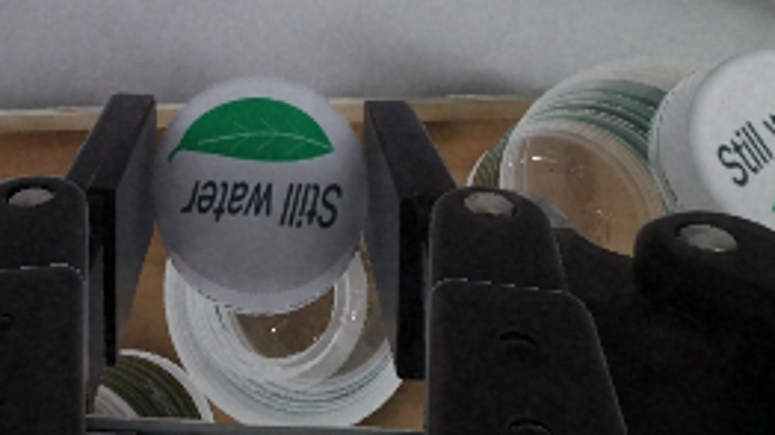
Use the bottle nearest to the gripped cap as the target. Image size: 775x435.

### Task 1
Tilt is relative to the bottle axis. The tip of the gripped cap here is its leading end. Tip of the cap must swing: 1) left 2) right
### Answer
2

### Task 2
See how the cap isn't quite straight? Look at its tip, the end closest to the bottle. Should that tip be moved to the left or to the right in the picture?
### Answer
Right

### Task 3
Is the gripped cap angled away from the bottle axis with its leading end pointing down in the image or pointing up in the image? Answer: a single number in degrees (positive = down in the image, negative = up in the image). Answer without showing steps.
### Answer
9

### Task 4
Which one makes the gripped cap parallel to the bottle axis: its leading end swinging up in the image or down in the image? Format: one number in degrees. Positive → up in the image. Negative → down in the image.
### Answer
9

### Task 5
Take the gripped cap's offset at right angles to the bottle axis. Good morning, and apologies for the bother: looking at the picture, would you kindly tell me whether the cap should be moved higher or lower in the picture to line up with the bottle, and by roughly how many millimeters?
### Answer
Lower, by 12.7 mm
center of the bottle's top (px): (265, 290)
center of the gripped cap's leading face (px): (259, 203)
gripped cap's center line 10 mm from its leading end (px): (259, 186)

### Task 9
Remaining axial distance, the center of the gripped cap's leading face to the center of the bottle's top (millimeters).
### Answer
Can't tell exactly from nearly end-on: roughly 0 to 15 mm. A look from the side would help.
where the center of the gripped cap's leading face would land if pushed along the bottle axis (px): (262, 206)
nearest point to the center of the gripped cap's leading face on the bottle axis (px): (262, 290)
